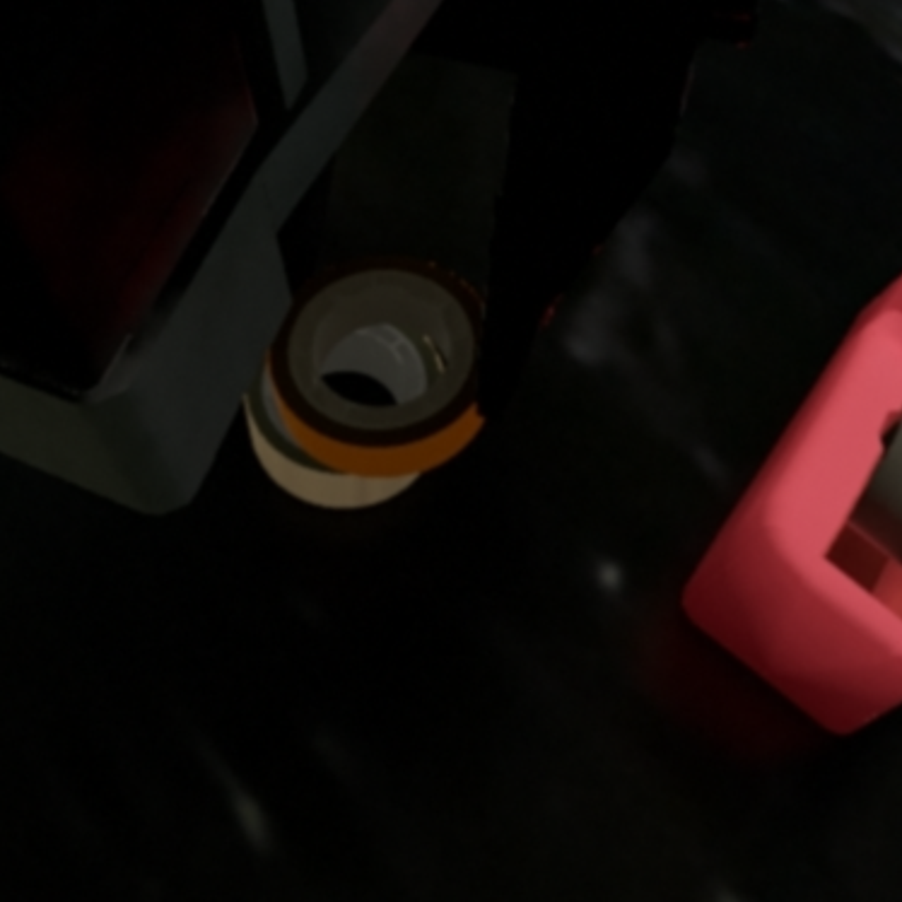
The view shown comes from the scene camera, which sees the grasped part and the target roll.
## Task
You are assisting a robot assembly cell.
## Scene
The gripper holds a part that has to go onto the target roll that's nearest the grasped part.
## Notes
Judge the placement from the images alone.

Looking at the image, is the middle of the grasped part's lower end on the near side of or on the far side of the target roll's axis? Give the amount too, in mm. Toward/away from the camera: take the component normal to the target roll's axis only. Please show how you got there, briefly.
Leading end at (384, 379), target roll at (344, 383)
Gap along the axis ≈ 12.9 mm
Pushed straight on, it lands at (382, 409)
Its miss has a component of 24.9 px to the near side
Scale that way ≈ 4.3 px/mm
Offset = 24.9 / 4.3 = 5.8 mm
So: Near side, 5.8 mm
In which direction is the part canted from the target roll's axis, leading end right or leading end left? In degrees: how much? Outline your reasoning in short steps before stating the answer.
Leading end at (384, 379)
10 mm back along its center line: (381, 352)
If it were straight, that would be at (385, 353)
The difference has a component of 4.4 px left
At about 5.37 px/mm, that's 4.4 / 5.37 = 0.8 mm
Its top leans asin(0.8 / 10) = 5° that way, so its leading end points right
So: Right, 5°
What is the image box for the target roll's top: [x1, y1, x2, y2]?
[243, 298, 444, 476]
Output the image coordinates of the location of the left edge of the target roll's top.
(243, 381)
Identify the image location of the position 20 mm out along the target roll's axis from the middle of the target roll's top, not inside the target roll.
(343, 334)
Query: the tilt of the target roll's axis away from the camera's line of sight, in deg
28°
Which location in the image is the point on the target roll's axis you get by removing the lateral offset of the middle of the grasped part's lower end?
(343, 352)
